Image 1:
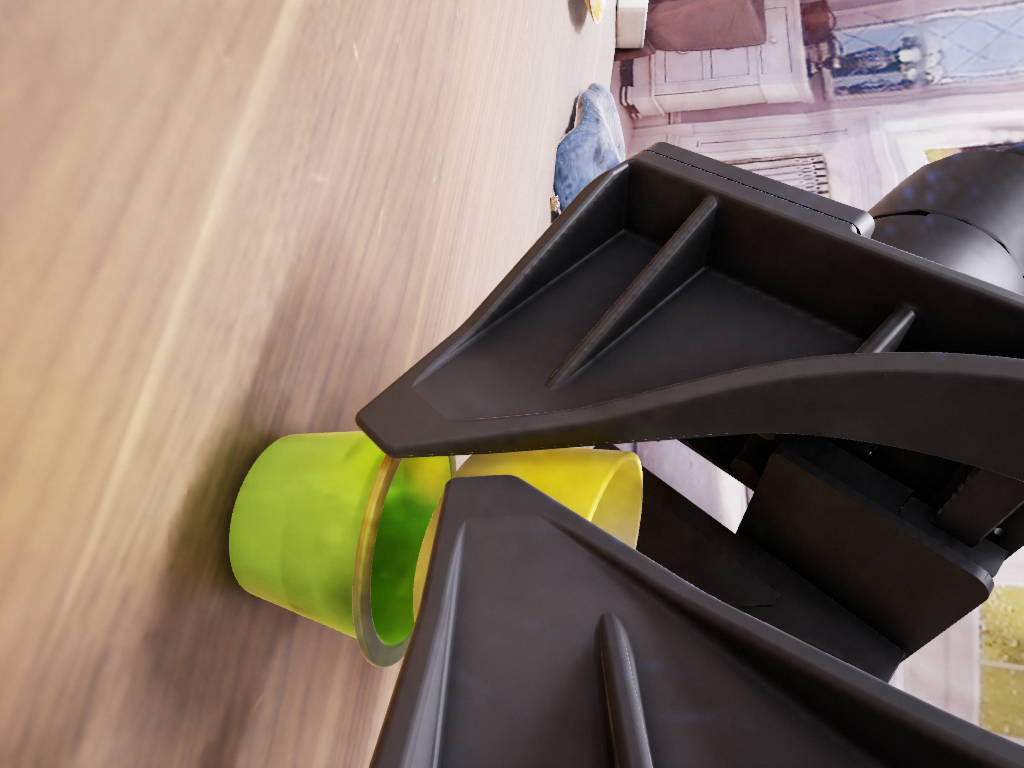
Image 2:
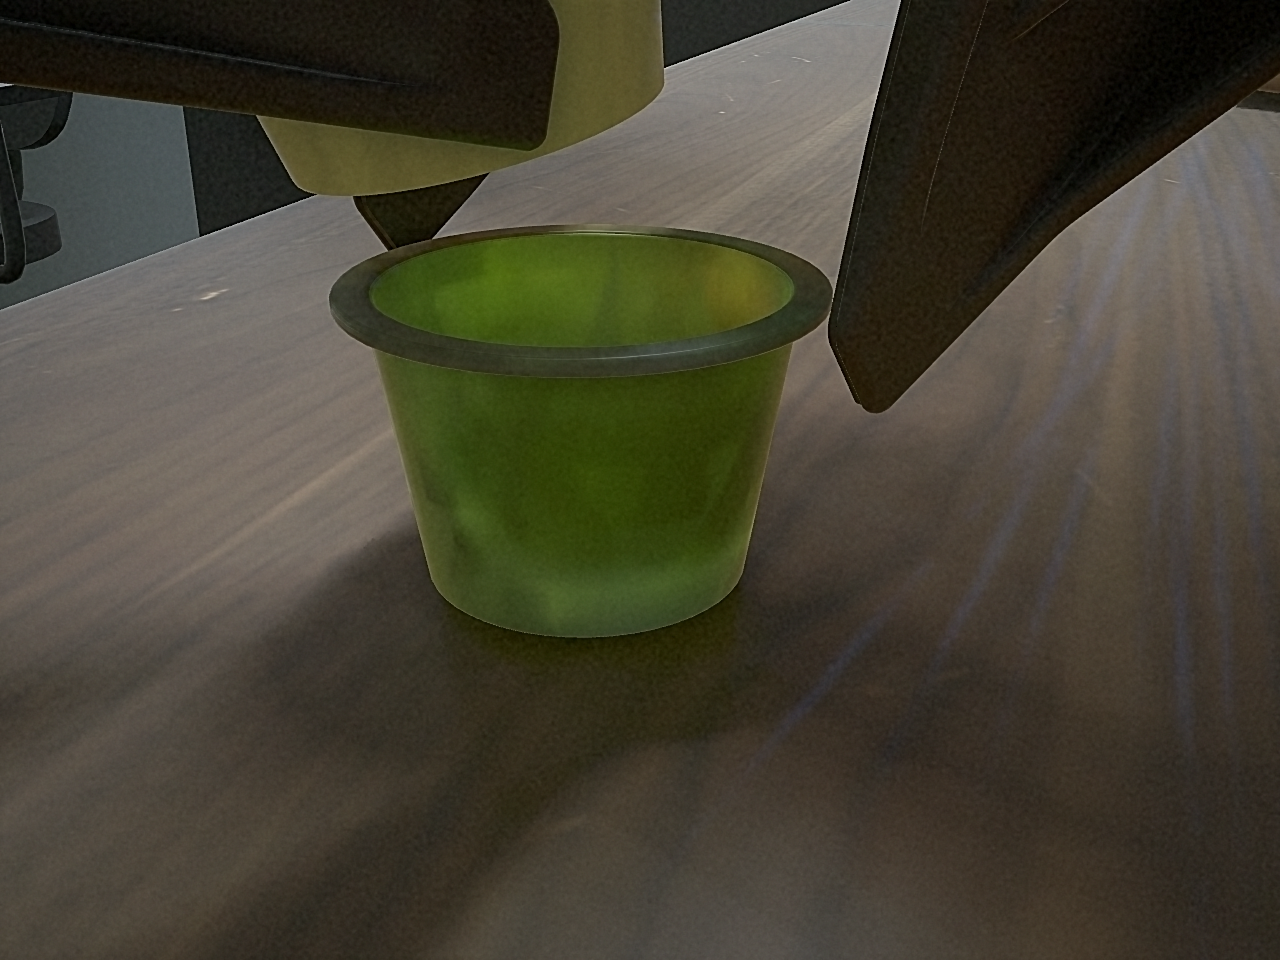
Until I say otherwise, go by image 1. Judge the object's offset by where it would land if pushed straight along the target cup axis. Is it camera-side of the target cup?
Yes.

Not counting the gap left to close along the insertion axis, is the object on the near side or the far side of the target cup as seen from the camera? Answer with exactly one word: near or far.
near

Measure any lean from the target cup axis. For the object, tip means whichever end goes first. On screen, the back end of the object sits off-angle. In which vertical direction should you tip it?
Up

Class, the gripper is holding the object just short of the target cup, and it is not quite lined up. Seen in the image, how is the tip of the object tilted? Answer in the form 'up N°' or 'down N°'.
up 9°

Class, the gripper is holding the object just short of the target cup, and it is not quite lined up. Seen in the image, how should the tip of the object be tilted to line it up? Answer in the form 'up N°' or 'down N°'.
down 9°

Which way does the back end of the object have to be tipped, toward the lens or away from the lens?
Away from the lens

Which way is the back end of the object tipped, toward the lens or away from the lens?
Toward the lens
